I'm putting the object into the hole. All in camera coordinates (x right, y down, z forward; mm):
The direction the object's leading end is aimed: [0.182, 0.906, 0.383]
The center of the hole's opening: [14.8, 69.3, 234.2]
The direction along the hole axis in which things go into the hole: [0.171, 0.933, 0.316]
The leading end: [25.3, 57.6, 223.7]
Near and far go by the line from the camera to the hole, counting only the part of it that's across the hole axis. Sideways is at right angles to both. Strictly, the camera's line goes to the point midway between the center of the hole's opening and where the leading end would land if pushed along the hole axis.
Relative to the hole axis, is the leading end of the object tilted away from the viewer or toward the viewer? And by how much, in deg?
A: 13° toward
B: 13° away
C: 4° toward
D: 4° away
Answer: D

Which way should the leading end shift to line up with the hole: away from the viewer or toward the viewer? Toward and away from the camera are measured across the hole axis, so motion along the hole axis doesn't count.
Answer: Away

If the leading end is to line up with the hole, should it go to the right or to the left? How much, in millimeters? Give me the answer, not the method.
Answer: 12.7 mm left

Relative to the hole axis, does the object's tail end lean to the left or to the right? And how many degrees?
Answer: 1° left
